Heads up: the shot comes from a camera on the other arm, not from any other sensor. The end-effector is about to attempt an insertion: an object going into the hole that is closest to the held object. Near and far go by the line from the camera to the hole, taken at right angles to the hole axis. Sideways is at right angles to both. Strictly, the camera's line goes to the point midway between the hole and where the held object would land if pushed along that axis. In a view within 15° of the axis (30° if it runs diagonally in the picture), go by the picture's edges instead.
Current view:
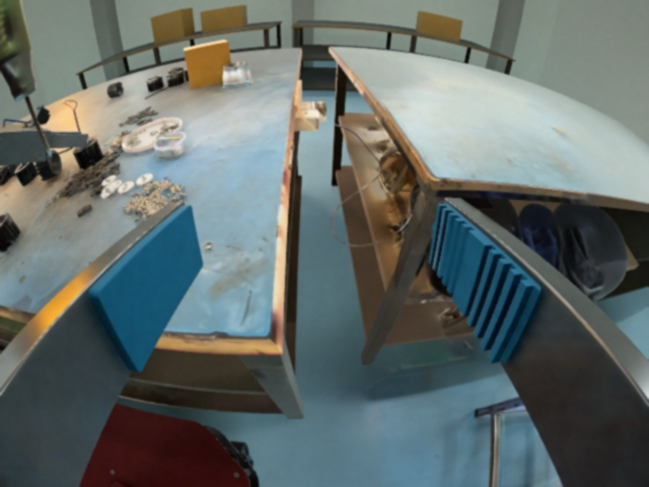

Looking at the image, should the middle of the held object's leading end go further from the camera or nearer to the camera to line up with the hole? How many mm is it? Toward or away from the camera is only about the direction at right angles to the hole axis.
Hard to tell from this view: probably between 5.0 mm nearer and 25.0 mm further. I'd look again from closer, or from another side.
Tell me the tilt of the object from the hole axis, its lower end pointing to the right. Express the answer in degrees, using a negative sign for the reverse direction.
4
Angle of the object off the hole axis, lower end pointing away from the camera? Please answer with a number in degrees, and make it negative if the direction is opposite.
5
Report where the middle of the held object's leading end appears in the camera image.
(82, 145)
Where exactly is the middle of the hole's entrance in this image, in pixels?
(84, 145)
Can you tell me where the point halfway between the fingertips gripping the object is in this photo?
(82, 139)
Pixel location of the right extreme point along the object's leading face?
(87, 141)
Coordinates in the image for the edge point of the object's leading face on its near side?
(83, 147)
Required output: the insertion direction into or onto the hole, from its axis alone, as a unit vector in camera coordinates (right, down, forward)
[-0.02, 0.67, 0.74]
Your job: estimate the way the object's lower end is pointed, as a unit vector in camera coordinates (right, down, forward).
[-0.04, 0.58, 0.81]
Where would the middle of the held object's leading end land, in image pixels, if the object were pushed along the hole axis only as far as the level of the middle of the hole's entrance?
(82, 146)
